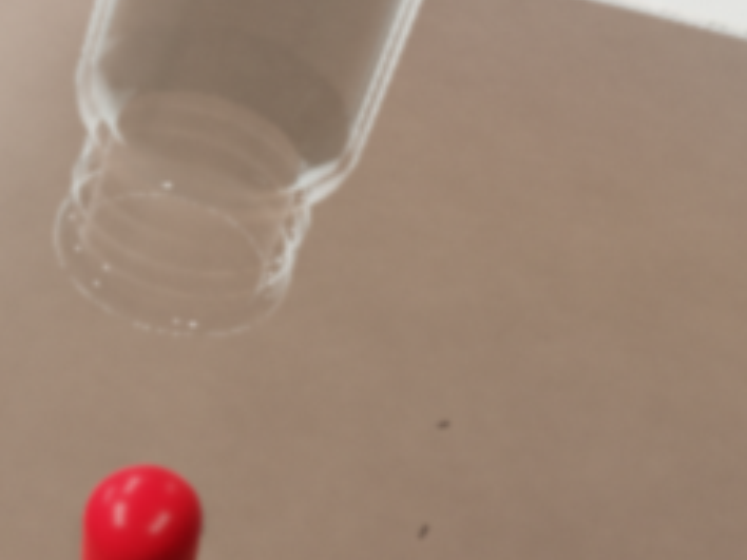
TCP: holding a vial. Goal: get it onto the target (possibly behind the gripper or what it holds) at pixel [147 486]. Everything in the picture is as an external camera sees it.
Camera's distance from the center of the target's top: 17.1 cm
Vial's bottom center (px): (171, 258)
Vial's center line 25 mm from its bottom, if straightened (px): (195, 43)
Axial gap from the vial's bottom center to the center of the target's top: 27.6 mm
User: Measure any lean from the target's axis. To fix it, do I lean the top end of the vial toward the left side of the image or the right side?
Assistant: Left side
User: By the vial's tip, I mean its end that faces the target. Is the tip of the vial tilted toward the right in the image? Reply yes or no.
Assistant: no
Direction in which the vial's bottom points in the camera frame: [-0.35, 0.78, 0.52]
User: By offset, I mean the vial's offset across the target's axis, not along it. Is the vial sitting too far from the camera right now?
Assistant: Yes
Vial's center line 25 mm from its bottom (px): (240, 53)
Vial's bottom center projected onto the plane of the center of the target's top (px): (150, 454)
